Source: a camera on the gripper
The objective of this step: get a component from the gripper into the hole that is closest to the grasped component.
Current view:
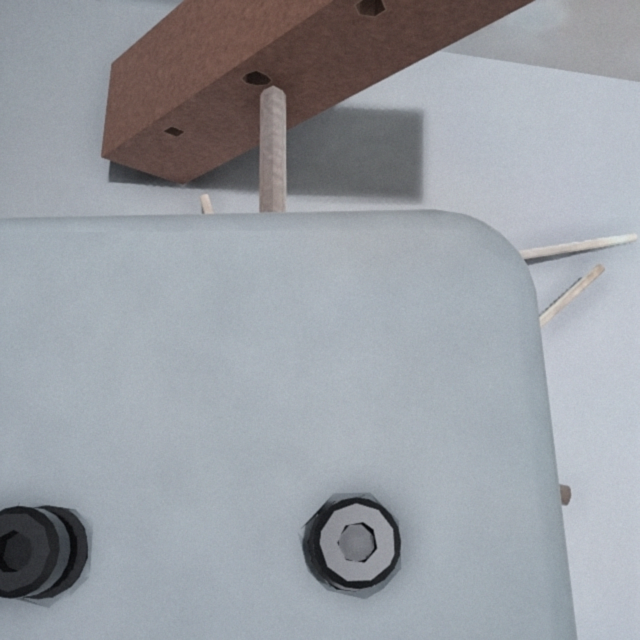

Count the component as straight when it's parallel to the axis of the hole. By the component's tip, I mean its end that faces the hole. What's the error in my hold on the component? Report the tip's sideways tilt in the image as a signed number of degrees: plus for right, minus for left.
-3°
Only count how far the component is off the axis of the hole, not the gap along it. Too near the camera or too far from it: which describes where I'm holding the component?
Too far from it.
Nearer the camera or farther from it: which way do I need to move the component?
Nearer the camera.
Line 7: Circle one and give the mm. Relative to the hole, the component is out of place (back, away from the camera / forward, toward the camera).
Back, away from the camera, 1 mm
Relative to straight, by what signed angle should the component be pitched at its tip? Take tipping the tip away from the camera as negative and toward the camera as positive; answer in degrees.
+9°
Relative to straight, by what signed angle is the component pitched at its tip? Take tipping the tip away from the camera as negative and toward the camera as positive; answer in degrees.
-9°
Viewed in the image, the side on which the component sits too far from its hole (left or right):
Right
